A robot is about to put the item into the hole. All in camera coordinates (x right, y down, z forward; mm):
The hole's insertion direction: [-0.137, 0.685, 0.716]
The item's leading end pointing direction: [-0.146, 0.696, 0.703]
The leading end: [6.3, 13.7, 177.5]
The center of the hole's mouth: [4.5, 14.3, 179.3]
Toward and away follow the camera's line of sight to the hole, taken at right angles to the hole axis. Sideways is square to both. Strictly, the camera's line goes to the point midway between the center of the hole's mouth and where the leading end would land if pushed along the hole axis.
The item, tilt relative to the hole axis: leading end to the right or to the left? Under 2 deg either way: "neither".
neither
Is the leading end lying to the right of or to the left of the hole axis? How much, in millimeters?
2 mm right
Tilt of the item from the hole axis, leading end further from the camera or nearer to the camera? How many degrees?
1 deg nearer
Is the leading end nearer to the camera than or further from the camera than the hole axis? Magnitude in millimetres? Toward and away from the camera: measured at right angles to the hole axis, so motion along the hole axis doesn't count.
1 mm nearer
